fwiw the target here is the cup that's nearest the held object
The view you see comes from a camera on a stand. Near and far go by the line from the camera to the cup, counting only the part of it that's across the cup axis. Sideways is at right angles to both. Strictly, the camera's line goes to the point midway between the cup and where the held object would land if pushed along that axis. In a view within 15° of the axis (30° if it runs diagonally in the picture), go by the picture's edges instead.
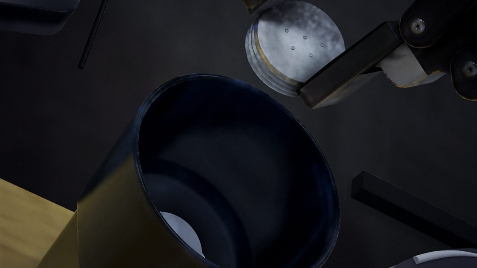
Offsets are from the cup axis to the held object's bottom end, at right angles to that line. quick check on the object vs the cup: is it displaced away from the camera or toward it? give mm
away from the camera, 21 mm
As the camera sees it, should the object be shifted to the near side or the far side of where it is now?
the near side
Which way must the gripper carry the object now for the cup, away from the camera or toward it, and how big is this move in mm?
Toward the camera, 21 mm.
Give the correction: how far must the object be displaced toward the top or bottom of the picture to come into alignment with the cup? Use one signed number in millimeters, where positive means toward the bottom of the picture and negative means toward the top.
+16 mm
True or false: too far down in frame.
False
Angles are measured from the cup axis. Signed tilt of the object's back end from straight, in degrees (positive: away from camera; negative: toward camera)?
-13°
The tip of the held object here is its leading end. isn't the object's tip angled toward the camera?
no
